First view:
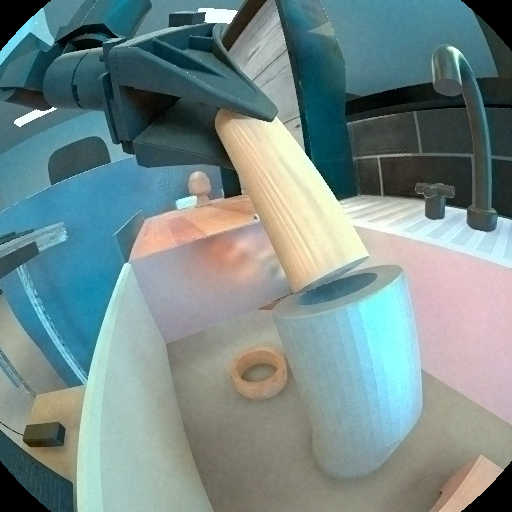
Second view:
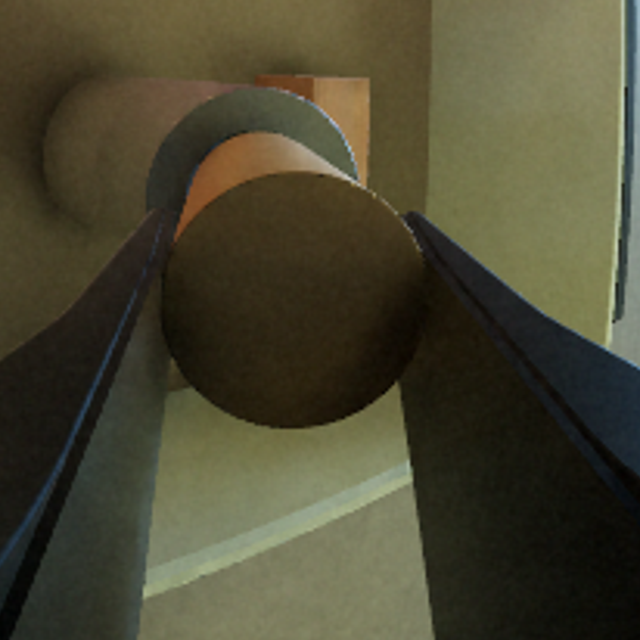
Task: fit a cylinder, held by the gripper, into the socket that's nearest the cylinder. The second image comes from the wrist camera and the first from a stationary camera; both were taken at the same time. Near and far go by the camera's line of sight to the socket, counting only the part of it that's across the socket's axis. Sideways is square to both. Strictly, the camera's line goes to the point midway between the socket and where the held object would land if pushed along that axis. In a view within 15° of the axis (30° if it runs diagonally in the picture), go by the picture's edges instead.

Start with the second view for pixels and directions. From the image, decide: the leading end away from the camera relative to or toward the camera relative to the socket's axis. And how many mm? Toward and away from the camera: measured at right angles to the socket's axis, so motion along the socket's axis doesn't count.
0.3 mm toward
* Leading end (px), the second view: (260, 202)
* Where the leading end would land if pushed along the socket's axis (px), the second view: (254, 199)
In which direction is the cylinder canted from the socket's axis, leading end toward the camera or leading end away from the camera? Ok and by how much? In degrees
15 deg away
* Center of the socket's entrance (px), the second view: (255, 200)
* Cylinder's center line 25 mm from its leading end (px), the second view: (266, 219)
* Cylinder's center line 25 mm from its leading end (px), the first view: (301, 217)
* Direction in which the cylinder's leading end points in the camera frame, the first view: [0.38, 0.87, -0.31]
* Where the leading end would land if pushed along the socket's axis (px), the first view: (336, 287)
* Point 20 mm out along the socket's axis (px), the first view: (317, 233)
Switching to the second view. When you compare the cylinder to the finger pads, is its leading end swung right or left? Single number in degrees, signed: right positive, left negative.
-1
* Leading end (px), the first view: (332, 276)
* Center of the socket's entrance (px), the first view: (336, 287)
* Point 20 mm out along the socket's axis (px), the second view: (287, 215)
